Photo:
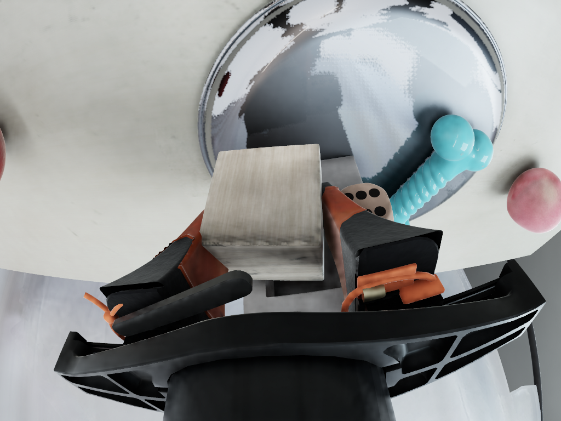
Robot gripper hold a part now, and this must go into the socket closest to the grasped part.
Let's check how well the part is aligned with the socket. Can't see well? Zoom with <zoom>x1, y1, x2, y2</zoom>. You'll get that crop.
<zoom>250, 100, 500, 350</zoom>
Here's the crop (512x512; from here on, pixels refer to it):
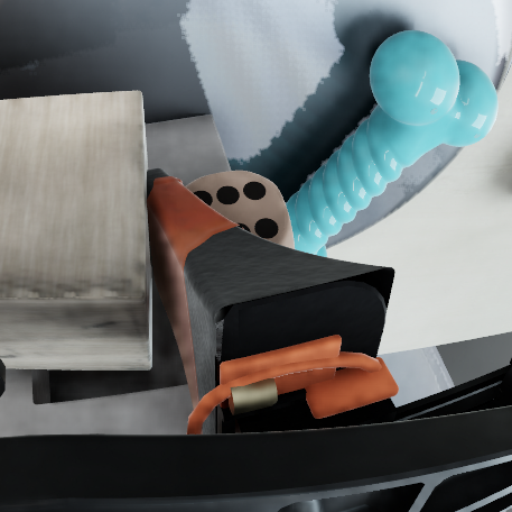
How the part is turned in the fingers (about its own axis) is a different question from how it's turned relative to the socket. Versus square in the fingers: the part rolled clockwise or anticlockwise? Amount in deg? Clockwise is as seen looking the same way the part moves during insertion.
clockwise, 11 degrees
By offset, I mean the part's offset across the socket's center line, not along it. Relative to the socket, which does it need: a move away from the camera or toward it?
toward
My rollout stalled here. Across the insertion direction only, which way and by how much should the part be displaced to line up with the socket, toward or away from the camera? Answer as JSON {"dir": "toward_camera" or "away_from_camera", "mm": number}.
{"dir": "toward_camera", "mm": 8.2}
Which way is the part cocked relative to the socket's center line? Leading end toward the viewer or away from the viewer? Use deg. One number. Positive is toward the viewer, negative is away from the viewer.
-4
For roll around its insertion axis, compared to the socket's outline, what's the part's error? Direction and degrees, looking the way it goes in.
Clockwise 8°
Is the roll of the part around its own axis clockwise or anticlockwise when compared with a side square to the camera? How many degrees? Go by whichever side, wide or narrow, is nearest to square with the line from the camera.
clockwise, 24 degrees
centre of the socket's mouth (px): (121, 302)
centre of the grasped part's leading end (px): (63, 284)
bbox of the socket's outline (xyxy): [26, 211, 232, 405]
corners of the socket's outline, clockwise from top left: (26, 238), (194, 211), (232, 376), (33, 405)
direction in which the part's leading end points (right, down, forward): [0.17, 0.50, 0.85]
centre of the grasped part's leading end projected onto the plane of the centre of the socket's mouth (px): (66, 291)
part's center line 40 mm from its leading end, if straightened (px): (29, 194)
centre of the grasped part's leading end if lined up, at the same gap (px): (119, 295)
